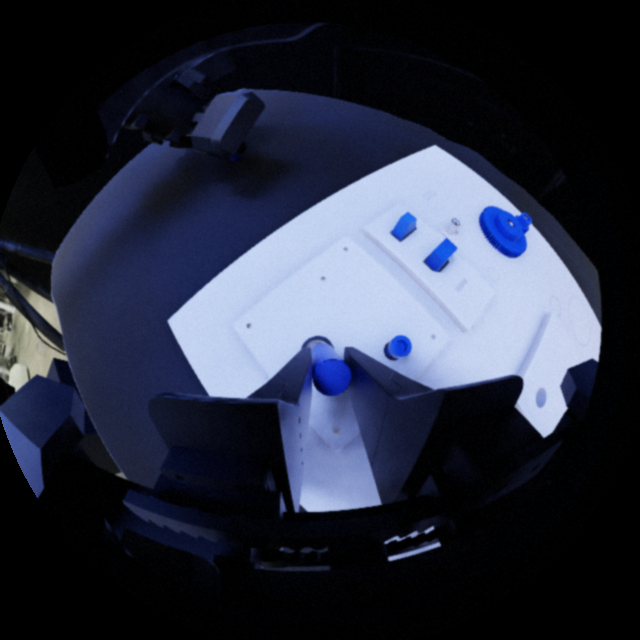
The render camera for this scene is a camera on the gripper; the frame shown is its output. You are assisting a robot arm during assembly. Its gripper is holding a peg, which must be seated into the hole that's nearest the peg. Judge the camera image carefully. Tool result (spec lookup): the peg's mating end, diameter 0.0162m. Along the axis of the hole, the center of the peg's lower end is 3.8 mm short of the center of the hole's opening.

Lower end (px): (323, 356)
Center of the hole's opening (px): (317, 352)
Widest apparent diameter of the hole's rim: 27 px
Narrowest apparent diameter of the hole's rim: 26 px
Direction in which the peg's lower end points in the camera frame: [-0.06, -0.02, 1.00]
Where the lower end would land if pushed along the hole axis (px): (323, 356)
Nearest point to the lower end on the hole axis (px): (317, 352)
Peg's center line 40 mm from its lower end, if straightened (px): (320, 344)
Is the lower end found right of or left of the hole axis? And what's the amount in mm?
Right, 3.6 mm
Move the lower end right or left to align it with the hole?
Left
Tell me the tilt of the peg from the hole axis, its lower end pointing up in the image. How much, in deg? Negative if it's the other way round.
18
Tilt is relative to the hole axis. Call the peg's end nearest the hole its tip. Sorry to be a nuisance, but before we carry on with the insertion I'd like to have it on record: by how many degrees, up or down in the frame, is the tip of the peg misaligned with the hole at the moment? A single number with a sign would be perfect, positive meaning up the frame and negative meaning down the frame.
+18°
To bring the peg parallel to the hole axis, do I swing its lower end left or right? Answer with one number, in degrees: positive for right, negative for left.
6
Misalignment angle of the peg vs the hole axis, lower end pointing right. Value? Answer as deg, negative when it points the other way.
-6
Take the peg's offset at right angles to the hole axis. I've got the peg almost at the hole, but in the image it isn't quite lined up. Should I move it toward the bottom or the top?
top
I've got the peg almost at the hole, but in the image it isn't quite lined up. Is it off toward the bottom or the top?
bottom
